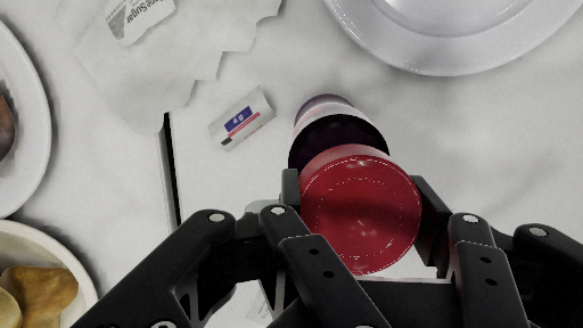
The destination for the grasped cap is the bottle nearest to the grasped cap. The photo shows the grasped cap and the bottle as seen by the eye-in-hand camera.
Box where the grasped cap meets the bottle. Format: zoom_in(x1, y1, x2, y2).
zoom_in(260, 80, 480, 300)
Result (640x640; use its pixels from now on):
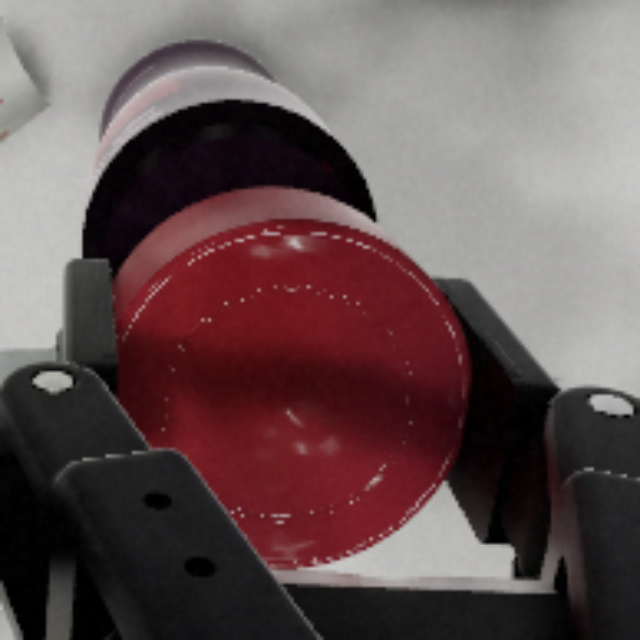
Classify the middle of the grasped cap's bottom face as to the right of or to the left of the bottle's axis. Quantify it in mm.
0.2 mm right
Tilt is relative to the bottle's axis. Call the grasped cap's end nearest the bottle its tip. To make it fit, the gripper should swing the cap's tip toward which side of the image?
Right
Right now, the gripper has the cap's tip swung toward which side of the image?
Left
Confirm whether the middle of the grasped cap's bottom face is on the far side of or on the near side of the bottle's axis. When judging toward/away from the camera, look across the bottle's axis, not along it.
far side
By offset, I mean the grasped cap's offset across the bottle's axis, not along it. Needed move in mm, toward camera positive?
8.7 mm
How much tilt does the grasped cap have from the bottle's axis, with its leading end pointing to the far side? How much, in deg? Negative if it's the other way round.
2
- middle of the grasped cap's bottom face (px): (263, 351)
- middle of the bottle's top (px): (235, 268)
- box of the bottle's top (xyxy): [102, 137, 370, 392]
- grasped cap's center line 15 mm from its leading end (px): (279, 390)
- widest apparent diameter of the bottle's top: 269 px
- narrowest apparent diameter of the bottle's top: 252 px
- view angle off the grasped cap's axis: 22°
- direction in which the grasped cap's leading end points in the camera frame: [0.00, -0.25, 0.97]
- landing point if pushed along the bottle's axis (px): (252, 317)
